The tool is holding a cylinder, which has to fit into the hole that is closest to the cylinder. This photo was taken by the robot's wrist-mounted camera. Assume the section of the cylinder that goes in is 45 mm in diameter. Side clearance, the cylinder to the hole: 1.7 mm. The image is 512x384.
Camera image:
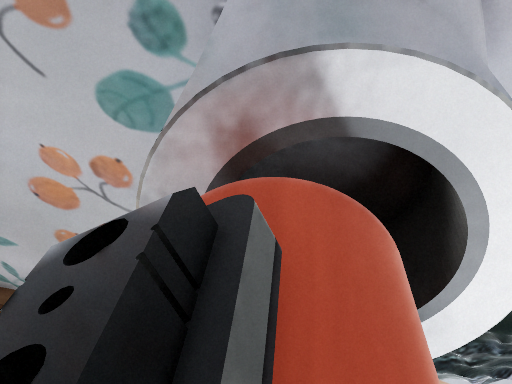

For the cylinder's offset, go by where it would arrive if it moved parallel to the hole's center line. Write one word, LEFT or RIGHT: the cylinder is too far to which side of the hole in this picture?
LEFT

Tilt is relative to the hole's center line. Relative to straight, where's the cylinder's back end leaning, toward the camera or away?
It's leaning toward the camera.

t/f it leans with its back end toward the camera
true

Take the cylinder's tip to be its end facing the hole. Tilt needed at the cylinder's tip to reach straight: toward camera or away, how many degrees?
Toward, 7°
